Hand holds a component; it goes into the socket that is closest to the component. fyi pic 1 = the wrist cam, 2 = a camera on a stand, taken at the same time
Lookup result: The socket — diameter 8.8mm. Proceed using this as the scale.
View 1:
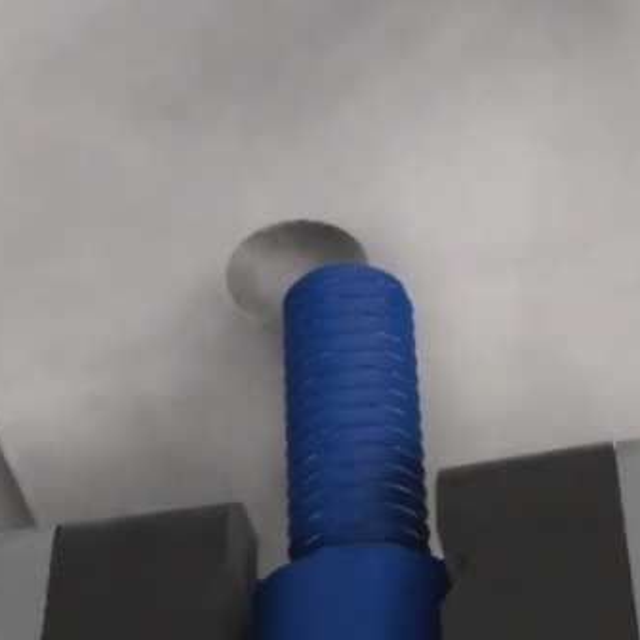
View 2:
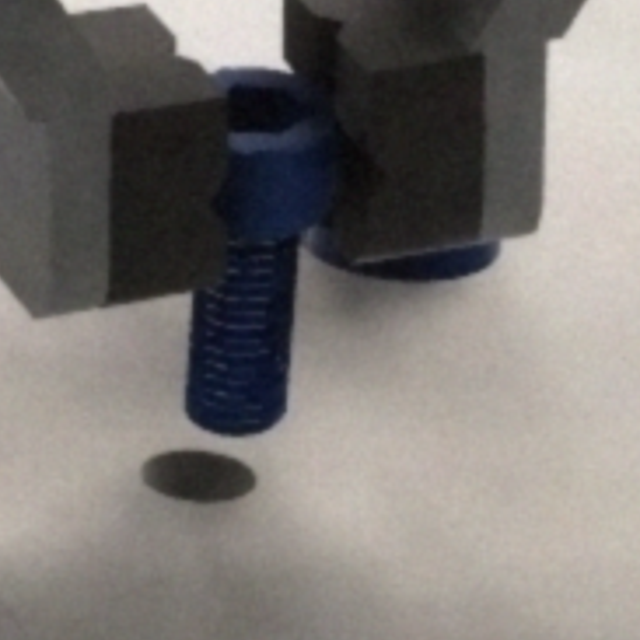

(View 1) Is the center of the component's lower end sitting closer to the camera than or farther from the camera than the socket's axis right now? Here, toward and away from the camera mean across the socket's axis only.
Closer
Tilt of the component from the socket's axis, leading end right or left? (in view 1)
Right
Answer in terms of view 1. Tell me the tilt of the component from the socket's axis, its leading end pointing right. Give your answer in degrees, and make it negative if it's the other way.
+3
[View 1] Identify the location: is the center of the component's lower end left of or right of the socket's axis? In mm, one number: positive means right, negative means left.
+2.9
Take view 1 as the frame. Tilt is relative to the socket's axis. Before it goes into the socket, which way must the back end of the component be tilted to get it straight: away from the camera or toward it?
The back end must be tilted 9° toward the camera.
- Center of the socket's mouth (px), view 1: (297, 275)
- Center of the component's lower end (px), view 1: (347, 303)
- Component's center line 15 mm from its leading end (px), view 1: (358, 520)
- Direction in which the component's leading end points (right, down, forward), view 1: [-0.06, -0.74, 0.67]
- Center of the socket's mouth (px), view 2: (198, 475)
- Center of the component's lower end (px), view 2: (234, 410)
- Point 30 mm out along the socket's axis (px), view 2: (230, 118)
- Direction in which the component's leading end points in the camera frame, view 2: [-0.05, 0.84, 0.54]
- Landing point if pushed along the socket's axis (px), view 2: (230, 464)
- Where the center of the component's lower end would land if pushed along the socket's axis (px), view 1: (341, 251)
